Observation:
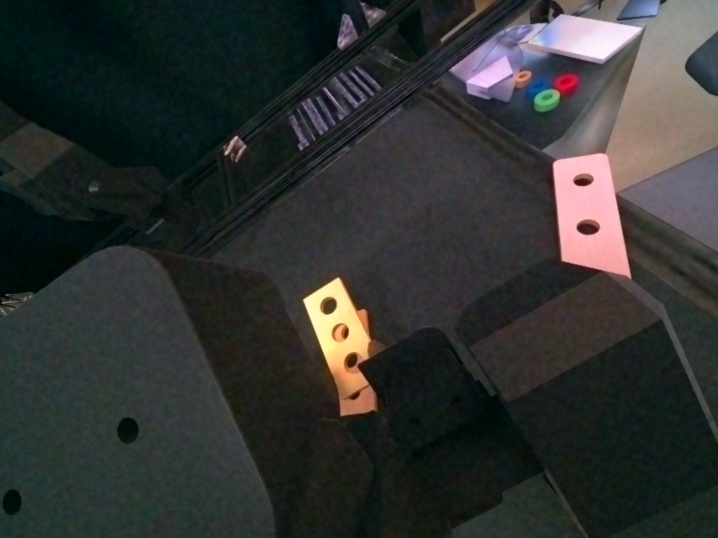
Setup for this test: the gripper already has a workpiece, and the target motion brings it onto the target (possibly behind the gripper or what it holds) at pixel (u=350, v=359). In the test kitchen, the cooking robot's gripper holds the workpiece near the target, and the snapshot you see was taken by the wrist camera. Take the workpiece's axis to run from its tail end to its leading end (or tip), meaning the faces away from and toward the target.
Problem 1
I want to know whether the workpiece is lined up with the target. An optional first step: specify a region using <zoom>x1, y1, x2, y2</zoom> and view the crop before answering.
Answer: <zoom>250, 200, 510, 460</zoom>
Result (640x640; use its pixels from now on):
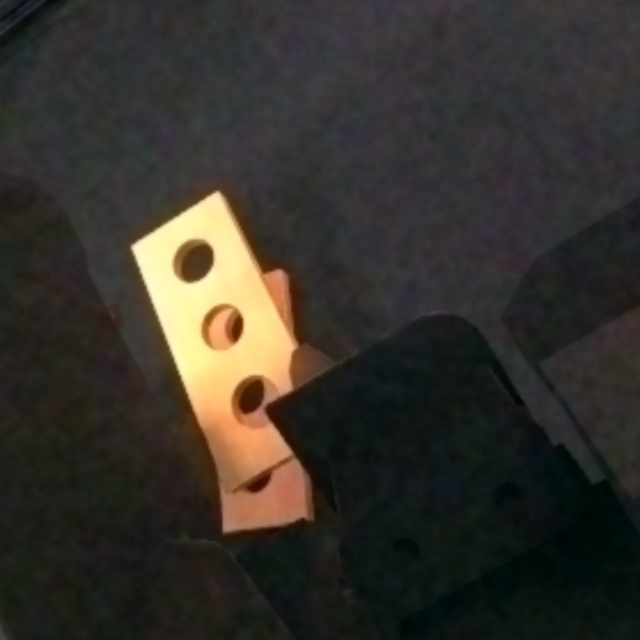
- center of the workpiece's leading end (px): (229, 331)
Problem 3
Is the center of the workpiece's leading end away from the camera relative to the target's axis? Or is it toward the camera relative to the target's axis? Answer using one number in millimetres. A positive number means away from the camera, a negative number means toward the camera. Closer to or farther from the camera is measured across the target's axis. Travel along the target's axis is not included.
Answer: -5
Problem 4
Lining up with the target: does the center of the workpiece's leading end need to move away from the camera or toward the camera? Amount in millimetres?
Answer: 5 mm away
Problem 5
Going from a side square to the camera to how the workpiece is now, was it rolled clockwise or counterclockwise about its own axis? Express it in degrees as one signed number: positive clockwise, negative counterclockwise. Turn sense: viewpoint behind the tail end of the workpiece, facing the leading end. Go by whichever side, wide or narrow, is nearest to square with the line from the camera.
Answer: 34
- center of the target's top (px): (247, 393)
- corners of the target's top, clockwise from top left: (198, 290), (282, 267), (309, 522), (207, 536)
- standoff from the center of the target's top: 30 mm
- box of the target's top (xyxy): [198, 267, 309, 536]
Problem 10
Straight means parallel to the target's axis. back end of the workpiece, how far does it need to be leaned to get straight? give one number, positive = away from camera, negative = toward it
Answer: +6°
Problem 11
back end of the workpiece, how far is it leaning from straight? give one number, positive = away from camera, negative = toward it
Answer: -6°
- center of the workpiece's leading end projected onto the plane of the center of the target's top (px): (279, 358)
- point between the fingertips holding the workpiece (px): (247, 405)
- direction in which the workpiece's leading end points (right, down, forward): [0.35, 0.41, 0.84]
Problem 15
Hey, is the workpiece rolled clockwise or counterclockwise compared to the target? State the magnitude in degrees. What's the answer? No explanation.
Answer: 19° counterclockwise
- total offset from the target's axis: 14 mm
